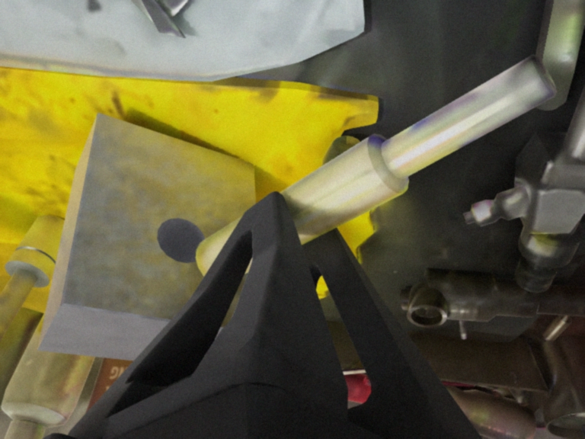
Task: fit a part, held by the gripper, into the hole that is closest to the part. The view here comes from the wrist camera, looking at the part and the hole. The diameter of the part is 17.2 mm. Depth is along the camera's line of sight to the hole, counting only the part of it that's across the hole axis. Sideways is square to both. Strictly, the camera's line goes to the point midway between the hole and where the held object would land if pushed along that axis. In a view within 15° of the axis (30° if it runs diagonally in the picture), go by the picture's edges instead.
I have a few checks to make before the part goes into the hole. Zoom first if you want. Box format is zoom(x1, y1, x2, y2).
zoom(90, 110, 360, 380)
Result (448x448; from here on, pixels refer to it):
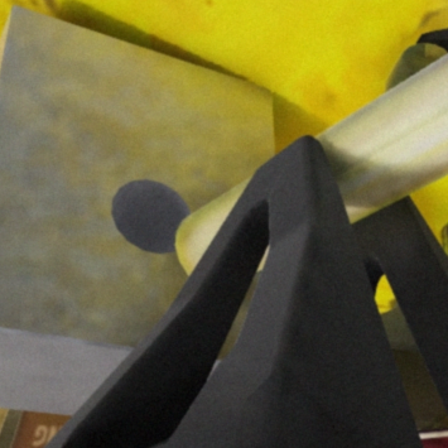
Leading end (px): [207, 251]
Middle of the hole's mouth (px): [153, 215]
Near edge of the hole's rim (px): [129, 242]
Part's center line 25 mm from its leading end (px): [282, 208]
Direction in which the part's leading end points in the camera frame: [-0.68, 0.38, 0.62]
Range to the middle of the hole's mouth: 19.0 cm
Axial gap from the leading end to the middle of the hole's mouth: 0.0091 m
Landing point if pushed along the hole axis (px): [190, 270]
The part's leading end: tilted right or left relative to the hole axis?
Left
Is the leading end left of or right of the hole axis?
Right
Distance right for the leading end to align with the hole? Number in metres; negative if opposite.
-0.0141
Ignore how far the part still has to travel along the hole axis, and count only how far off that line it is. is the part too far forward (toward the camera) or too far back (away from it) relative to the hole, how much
too far forward, 5.6 mm
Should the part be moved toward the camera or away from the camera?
away from the camera
